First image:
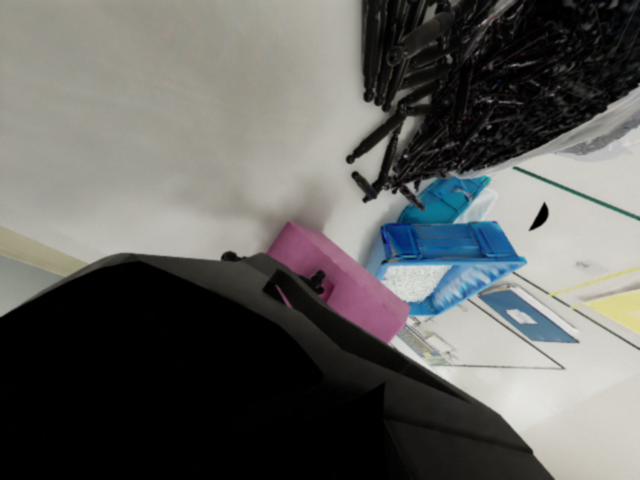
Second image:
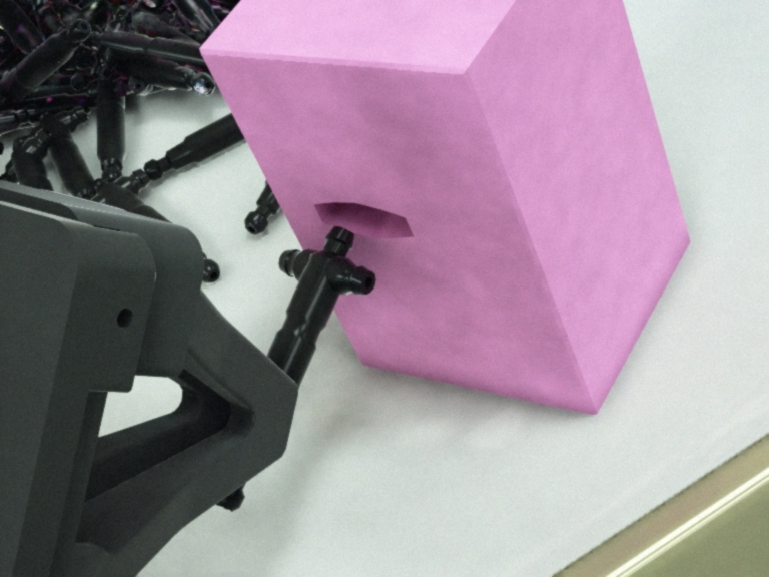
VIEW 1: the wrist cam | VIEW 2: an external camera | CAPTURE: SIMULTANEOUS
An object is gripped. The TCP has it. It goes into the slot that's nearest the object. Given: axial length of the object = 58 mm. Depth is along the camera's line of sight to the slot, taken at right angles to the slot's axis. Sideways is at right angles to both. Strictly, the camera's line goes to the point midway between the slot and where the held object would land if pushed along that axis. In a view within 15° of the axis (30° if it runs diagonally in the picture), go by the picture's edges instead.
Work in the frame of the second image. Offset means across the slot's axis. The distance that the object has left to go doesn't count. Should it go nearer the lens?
Yes
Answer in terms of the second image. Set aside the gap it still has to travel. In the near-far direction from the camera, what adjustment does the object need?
Move it nearer the camera.
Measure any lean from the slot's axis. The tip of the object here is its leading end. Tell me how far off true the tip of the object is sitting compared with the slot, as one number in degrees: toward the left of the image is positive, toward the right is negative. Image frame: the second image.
11.6°
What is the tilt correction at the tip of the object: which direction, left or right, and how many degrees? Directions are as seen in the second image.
Right, 11.6°
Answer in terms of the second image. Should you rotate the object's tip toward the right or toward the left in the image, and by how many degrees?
Toward the right, 11.6°
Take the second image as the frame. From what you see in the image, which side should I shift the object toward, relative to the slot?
The right
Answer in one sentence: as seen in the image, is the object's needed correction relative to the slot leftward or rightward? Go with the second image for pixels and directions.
Its needed correction is rightward.
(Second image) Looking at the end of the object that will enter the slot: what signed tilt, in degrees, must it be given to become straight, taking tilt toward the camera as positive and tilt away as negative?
-18.2°
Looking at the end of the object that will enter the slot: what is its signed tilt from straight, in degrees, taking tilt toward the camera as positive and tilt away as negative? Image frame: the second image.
18.2°
